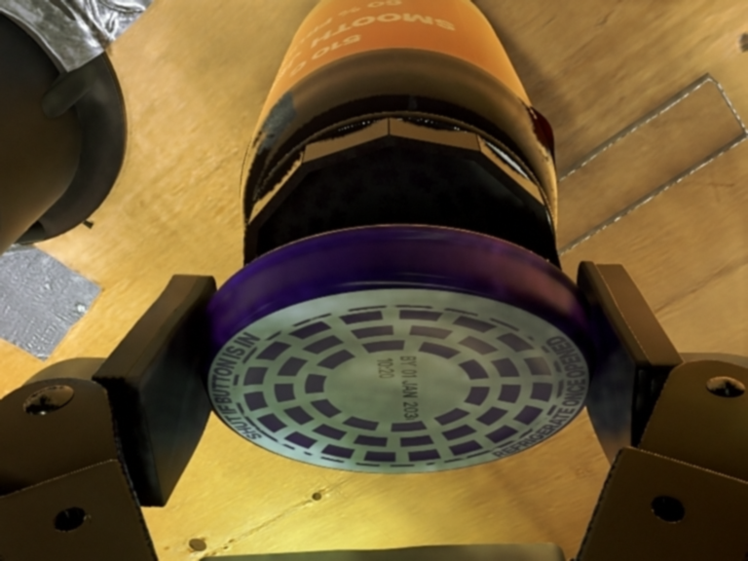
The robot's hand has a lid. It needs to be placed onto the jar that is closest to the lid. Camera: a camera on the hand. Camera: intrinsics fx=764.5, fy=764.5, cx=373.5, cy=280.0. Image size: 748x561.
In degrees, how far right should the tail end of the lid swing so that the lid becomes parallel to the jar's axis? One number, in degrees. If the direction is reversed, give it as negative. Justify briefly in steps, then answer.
Leading end at [396, 349]
10 mm back along its center line: [397, 401]
If it were straight, that would be at [397, 386]
The difference has a component of 0.0 px right
At about 6.09 px/mm, that's 0.0 / 6.09 = 0.0 mm
Its tail end leans asin(0.0 / 10) = 0° that way
=> 0
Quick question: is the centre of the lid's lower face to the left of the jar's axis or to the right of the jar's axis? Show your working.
Leading end at [396, 349], jar at [400, 288]
Gap along the axis ≈ 13.8 mm
Pushed straight on, it lands at [395, 305]
Its miss has a component of 4.8 px left
Scale that way ≈ 5.33 px/mm
Offset = 4.8 / 5.33 = 0.9 mm
=> left
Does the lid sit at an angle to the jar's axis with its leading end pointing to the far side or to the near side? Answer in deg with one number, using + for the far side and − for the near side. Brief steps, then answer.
Leading end at [396, 349]
10 mm back along its center line: [397, 401]
If it were straight, that would be at [397, 386]
The difference has a component of 17.4 px to the far side
At about 4.71 px/mm, that's 17.4 / 4.71 = 3.7 mm
Its tail end leans asin(3.7 / 10) = 22° that way, so its leading end points to the near side
=> -22
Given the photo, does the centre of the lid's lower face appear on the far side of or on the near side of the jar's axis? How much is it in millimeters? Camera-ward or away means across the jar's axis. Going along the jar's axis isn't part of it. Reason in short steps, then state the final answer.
Leading end at [396, 349], jar at [400, 288]
Gap along the axis ≈ 13.8 mm
Pushed straight on, it lands at [395, 305]
Its miss has a component of 17.1 px to the far side
Scale that way ≈ 4.47 px/mm
Offset = 17.1 / 4.47 = 3.8 mm
=> far side, 3.8 mm
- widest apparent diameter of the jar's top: 321 px
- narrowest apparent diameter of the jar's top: 271 px
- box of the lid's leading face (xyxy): [202, 222, 594, 433]
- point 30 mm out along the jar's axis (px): [402, 392]
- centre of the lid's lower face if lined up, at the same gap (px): [401, 331]
